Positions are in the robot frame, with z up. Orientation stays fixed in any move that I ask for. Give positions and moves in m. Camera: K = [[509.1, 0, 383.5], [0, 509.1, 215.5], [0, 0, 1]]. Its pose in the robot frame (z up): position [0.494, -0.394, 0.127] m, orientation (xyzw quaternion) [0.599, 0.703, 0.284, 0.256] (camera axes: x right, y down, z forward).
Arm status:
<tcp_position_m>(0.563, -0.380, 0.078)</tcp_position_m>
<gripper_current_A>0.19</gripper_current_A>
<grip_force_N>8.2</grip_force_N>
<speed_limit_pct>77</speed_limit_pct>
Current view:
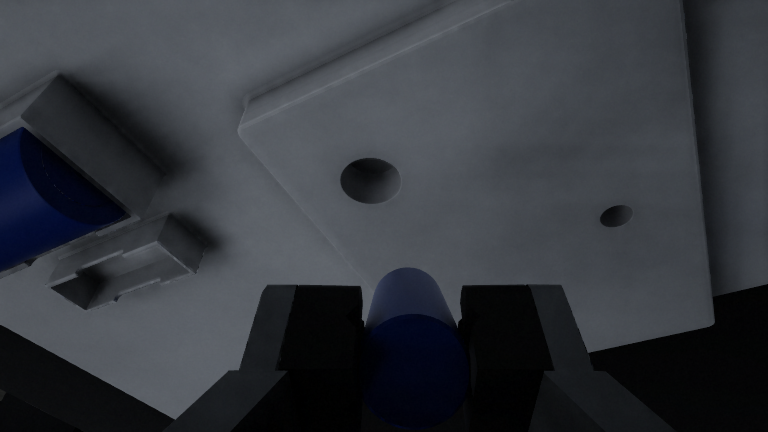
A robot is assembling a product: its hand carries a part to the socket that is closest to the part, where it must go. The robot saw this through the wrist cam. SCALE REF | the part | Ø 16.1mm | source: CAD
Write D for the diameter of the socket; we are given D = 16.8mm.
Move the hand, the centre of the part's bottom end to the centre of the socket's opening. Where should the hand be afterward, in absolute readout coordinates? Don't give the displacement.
(0.560, -0.390, 0.041)
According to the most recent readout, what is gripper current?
0.19 A
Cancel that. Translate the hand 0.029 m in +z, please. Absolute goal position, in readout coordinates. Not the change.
(0.563, -0.380, 0.107)
